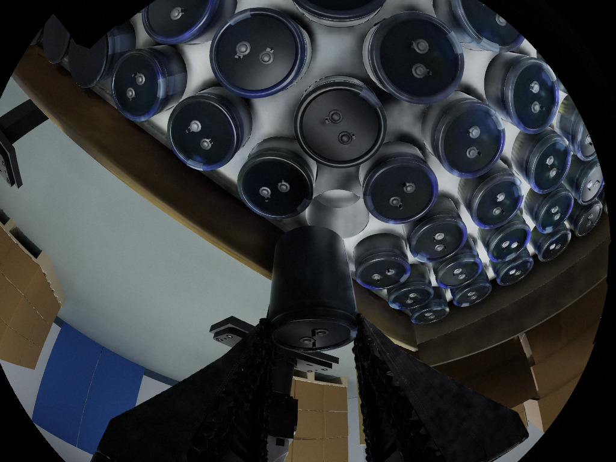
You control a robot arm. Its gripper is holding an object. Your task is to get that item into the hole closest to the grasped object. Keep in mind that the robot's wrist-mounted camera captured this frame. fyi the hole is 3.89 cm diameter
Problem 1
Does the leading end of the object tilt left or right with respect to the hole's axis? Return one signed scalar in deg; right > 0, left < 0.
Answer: -7

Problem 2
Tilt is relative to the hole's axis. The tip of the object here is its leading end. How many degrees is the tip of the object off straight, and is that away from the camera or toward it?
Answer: 2°, away from the camera

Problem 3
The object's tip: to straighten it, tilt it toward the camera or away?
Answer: Toward, by 2°.

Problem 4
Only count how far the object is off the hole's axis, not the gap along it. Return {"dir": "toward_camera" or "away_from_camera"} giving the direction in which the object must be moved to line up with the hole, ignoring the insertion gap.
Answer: {"dir": "toward_camera"}

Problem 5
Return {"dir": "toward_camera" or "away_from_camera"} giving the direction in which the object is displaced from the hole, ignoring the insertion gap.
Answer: {"dir": "away_from_camera"}

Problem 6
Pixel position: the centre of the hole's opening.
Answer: (337, 216)

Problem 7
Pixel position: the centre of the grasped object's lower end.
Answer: (310, 251)

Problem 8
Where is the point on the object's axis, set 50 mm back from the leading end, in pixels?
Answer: (314, 338)

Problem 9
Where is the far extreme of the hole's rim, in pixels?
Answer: (335, 239)

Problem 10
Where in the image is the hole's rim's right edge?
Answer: (369, 219)

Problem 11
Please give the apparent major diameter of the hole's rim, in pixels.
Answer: 63 px

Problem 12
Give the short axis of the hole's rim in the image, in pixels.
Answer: 49 px

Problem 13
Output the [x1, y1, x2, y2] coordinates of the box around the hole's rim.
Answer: [306, 190, 369, 239]

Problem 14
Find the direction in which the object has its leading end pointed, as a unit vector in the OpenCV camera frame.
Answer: [-0.02, -0.66, 0.75]

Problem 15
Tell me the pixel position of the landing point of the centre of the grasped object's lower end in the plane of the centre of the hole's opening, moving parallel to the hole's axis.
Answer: (314, 218)
